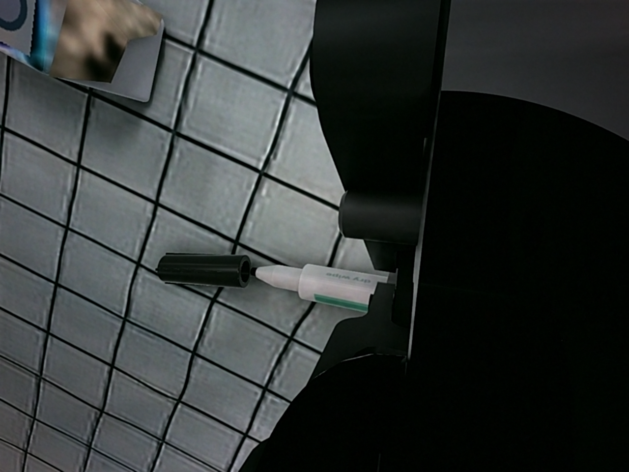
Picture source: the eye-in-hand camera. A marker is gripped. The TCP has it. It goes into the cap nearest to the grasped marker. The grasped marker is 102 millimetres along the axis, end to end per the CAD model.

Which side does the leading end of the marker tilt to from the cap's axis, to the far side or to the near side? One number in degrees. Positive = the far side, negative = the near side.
11
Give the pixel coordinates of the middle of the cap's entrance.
(245, 271)
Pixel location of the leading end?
(252, 271)
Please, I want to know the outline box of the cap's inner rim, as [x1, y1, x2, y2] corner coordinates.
[241, 260, 249, 282]
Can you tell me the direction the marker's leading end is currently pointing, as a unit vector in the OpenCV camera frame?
[-0.93, -0.12, 0.36]
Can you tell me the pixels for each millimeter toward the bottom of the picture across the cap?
2.1
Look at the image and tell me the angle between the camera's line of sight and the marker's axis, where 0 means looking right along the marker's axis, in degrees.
59°
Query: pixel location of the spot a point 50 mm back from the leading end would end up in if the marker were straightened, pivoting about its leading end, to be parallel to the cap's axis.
(359, 275)
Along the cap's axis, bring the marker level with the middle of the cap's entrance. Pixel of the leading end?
(245, 270)
